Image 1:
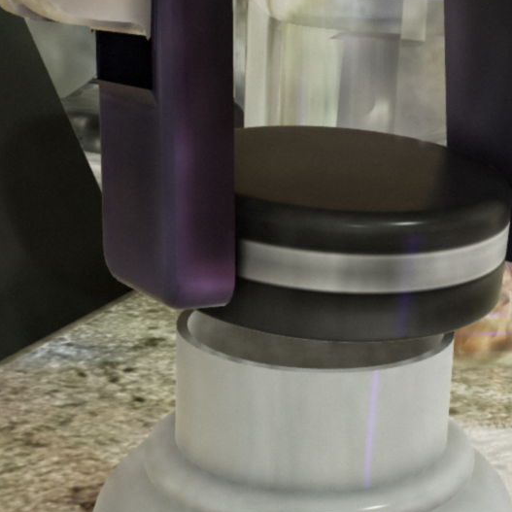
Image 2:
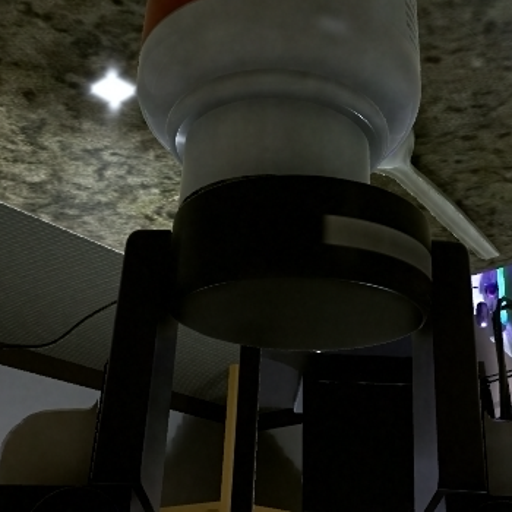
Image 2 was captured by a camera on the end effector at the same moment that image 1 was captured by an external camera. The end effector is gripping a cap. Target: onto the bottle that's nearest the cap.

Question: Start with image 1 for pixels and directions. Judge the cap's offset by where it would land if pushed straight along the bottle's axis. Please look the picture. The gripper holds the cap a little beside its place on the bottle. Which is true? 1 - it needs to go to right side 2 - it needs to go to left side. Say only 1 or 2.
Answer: 2
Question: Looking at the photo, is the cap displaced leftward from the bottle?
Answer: No
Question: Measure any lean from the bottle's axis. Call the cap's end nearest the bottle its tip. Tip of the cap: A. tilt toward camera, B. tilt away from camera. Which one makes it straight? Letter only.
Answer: A
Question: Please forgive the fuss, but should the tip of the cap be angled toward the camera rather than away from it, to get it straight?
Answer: Yes
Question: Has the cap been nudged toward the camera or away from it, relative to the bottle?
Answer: Away from it
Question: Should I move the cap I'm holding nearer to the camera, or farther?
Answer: I should move it nearer.
